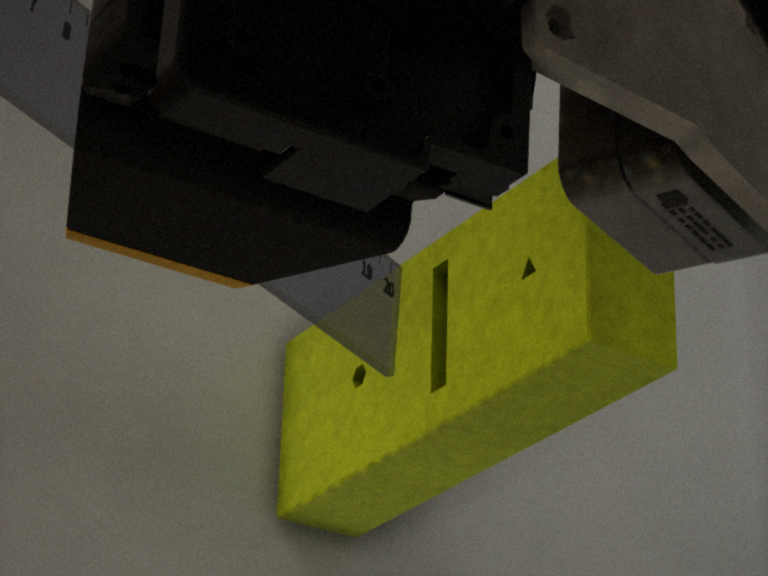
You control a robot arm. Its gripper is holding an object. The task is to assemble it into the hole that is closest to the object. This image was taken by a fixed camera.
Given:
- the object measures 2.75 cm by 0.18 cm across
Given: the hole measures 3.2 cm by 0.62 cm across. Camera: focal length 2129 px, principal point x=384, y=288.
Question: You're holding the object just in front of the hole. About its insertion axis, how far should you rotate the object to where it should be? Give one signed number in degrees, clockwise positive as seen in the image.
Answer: -3°
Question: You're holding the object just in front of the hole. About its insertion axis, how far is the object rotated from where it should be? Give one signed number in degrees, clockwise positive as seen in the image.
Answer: +3°
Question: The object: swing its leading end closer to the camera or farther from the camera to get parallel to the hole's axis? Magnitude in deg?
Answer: closer, 25°
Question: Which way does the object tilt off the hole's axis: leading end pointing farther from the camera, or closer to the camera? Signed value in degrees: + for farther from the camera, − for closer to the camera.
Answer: 25
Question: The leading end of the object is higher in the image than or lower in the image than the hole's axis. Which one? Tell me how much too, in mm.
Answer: lower, 2 mm
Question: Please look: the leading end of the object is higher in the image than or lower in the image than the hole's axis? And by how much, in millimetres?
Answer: lower, 2 mm
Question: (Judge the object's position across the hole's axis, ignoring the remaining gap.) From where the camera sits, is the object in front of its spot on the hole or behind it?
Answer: behind
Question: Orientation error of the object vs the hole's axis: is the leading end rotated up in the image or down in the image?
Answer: down
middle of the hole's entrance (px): x=439, y=325
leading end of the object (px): x=394, y=322
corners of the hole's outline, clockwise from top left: x=433, y=268, x=448, y=258, x=446, y=384, x=430, y=394
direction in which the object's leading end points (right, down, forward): [0.49, 0.39, 0.78]
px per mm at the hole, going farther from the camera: 2.2
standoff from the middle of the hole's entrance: 9 mm
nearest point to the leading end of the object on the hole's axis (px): x=405, y=315
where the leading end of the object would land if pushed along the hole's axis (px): x=428, y=332
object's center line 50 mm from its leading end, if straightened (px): x=201, y=262
